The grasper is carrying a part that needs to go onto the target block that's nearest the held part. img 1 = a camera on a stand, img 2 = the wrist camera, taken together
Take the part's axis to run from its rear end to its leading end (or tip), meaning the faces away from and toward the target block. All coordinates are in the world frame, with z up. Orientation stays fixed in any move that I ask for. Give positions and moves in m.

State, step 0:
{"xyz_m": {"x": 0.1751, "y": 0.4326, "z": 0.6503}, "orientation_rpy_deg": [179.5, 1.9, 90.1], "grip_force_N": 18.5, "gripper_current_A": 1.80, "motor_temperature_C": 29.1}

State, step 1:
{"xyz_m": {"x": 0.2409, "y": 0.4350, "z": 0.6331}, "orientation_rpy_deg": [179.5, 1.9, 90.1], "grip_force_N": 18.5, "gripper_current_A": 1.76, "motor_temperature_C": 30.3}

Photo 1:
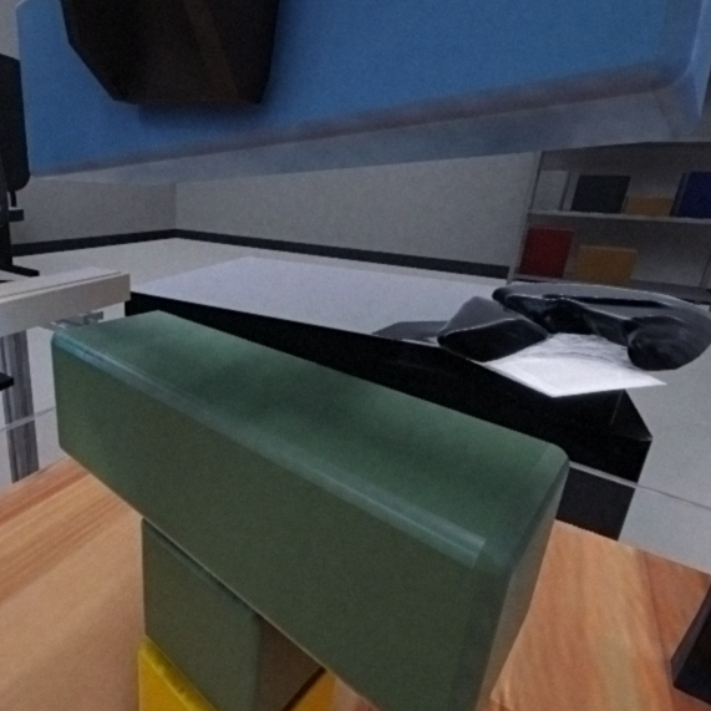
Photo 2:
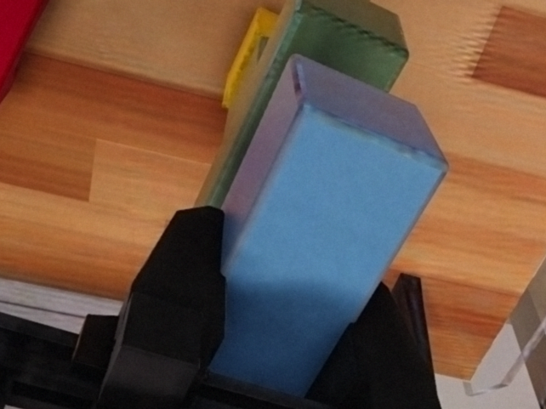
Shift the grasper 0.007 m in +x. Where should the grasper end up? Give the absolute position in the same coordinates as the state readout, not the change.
{"x": 0.2479, "y": 0.4350, "z": 0.6331}

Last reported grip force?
18.5 N

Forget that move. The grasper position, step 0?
{"x": 0.1751, "y": 0.4326, "z": 0.6503}
